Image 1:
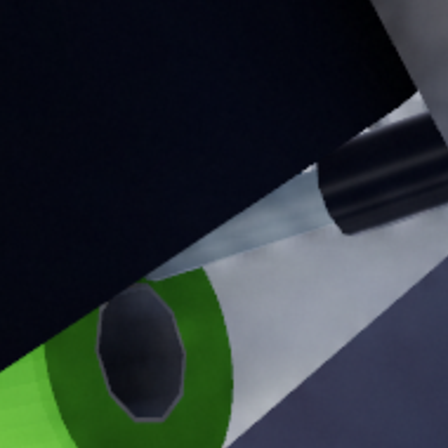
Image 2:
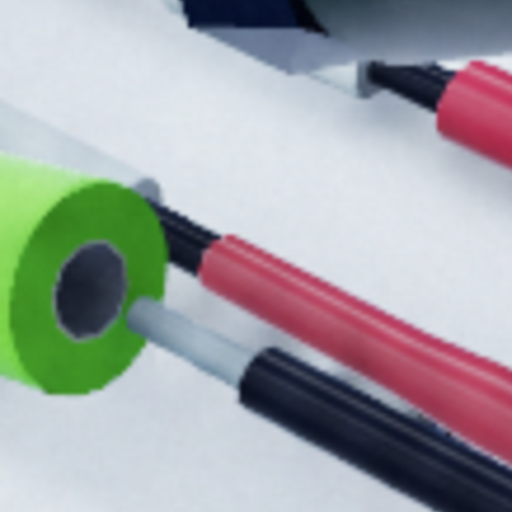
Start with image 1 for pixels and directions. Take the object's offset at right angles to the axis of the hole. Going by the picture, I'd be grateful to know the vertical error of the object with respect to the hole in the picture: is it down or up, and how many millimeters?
Up, 4.1 mm
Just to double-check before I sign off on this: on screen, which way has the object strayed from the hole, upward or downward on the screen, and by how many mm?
Upward, 4.1 mm
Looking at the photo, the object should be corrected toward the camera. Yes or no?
Yes
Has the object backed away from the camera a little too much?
Yes
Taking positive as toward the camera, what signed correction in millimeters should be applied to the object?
+1.2 mm
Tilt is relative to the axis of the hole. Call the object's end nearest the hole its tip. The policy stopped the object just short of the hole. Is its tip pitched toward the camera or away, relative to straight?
Its tip is pitched toward the camera.
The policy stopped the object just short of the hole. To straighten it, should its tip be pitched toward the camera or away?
Its tip should be pitched away from the camera.
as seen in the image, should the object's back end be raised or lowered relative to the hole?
it should be lowered.
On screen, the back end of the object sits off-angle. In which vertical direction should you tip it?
Down
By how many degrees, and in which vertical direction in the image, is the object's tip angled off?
4° down
